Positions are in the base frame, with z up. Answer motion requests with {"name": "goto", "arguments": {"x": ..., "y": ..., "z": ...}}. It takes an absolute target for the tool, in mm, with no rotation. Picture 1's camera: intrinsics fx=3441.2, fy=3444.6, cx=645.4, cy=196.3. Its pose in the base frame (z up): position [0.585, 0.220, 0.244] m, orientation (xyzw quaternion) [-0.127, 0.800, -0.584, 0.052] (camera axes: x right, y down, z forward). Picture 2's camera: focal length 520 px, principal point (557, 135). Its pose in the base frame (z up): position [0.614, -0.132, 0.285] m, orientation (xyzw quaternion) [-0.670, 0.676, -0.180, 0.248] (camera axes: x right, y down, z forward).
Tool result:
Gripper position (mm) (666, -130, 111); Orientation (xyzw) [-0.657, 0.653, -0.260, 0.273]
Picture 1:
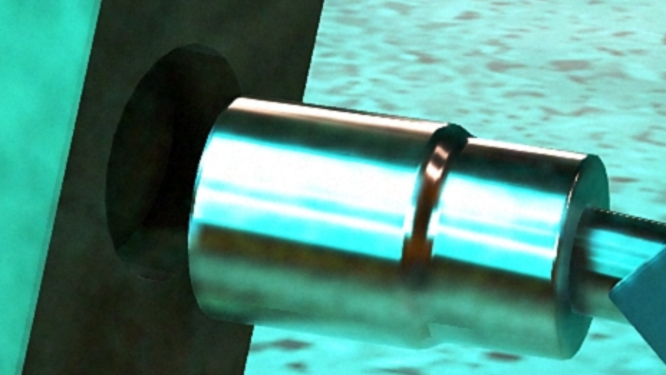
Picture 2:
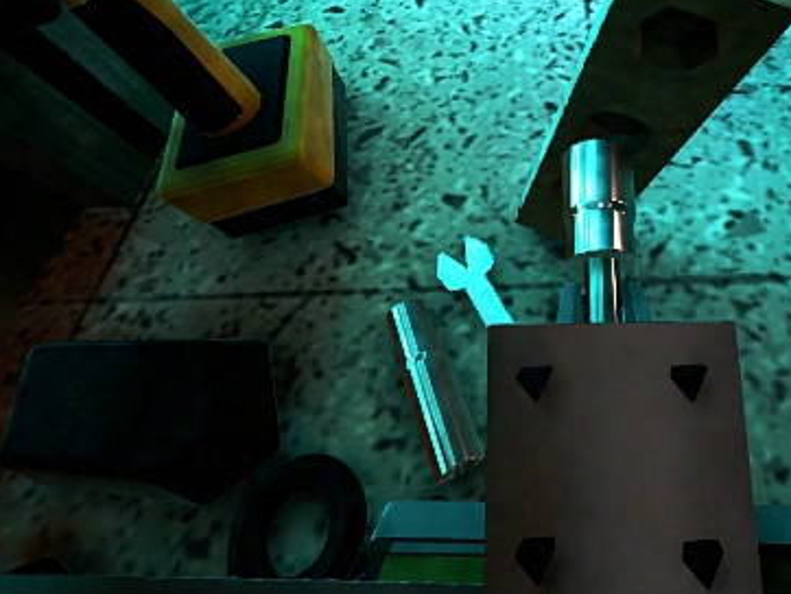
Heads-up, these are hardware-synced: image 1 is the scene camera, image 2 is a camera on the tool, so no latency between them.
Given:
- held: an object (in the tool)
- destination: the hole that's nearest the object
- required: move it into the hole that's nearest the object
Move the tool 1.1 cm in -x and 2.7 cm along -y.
{"name": "goto", "arguments": {"x": 655, "y": -157, "z": 111}}
